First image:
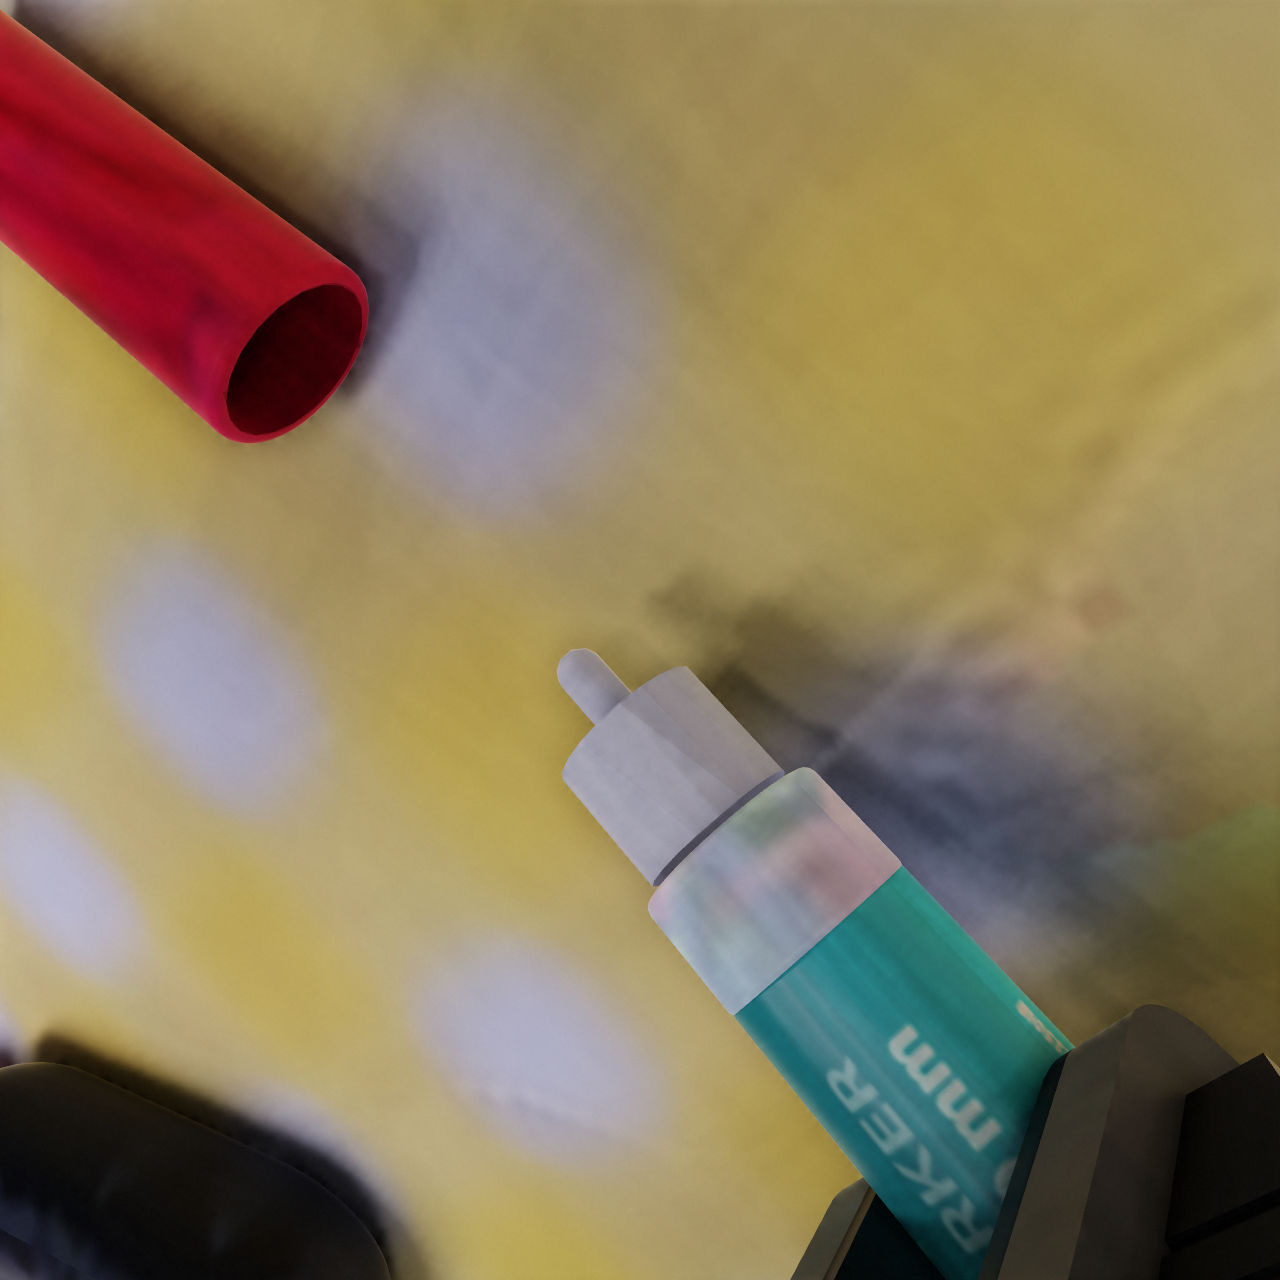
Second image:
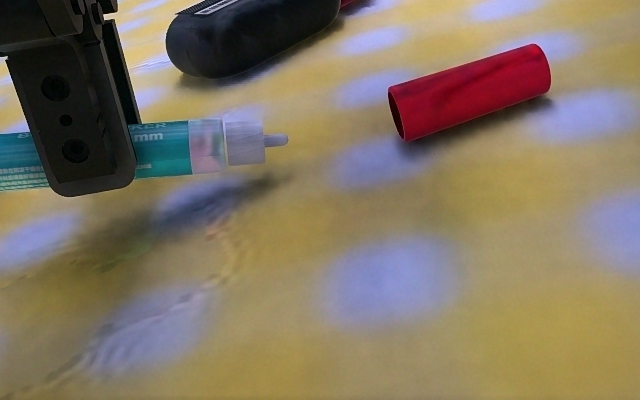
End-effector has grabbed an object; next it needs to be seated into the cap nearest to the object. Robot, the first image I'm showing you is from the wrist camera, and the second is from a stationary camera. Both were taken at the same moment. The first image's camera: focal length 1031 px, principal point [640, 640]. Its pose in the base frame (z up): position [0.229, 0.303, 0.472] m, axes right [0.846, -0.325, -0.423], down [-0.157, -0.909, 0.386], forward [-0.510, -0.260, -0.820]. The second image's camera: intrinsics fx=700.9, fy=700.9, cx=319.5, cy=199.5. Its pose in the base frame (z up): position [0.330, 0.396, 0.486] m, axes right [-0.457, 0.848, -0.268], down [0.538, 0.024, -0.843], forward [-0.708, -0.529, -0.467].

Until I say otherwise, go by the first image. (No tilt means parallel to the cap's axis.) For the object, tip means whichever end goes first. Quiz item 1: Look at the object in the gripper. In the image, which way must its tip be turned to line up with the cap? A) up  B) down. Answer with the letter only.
B
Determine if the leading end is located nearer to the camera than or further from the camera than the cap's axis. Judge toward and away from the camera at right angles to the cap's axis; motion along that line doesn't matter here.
further
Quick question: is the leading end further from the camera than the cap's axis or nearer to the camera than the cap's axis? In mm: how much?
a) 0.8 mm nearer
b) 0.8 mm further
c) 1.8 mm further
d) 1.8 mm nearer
c
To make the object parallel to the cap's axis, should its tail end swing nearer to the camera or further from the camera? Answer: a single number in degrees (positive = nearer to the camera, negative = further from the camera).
-11.1
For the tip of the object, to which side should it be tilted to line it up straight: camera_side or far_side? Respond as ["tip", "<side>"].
["tip", "camera_side"]
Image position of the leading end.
[566, 655]
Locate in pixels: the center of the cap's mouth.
[296, 361]
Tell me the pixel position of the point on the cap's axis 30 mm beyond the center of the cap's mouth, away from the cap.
[594, 601]
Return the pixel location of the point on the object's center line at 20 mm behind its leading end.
[744, 856]
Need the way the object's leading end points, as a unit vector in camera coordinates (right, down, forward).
[-0.65, -0.70, 0.30]
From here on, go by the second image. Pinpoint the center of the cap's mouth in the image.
[396, 115]
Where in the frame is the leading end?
[288, 139]
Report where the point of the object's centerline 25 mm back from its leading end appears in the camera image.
[199, 146]
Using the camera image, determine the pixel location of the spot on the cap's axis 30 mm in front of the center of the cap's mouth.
[294, 148]
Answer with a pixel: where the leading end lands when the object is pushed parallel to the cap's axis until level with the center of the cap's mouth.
[391, 105]
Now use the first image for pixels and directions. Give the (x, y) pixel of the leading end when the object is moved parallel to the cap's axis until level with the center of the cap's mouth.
[268, 413]
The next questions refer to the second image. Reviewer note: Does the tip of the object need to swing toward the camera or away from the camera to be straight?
The tip needs to swing 5.0° toward the camera.
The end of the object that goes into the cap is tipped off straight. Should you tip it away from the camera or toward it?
toward
